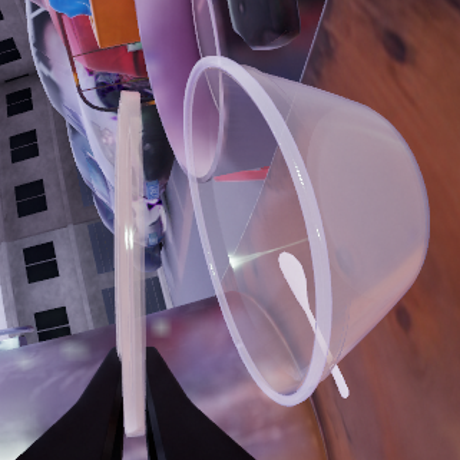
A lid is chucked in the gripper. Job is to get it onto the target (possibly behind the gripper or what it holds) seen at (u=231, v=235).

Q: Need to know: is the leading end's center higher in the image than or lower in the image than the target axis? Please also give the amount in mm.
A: Lower, 2.3 mm
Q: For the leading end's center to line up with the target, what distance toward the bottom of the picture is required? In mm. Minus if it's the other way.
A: -2.3
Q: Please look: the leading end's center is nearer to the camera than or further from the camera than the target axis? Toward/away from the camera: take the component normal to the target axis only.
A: Further
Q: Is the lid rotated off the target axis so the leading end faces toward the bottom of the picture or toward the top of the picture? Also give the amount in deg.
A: Down, 12.9°
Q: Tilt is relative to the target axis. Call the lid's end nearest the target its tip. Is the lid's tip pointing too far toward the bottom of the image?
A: Yes
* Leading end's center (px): (141, 263)
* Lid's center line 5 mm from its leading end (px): (129, 263)
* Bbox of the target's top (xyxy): [182, 57, 318, 406]
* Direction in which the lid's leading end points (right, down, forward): [1.00, -0.01, 0.01]
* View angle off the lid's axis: 89.3°
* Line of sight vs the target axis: 75.0°
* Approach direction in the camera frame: [0.97, -0.24, 0.01]
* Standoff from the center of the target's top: 37.7 mm
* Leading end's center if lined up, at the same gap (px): (140, 258)
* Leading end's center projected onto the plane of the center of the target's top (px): (224, 242)
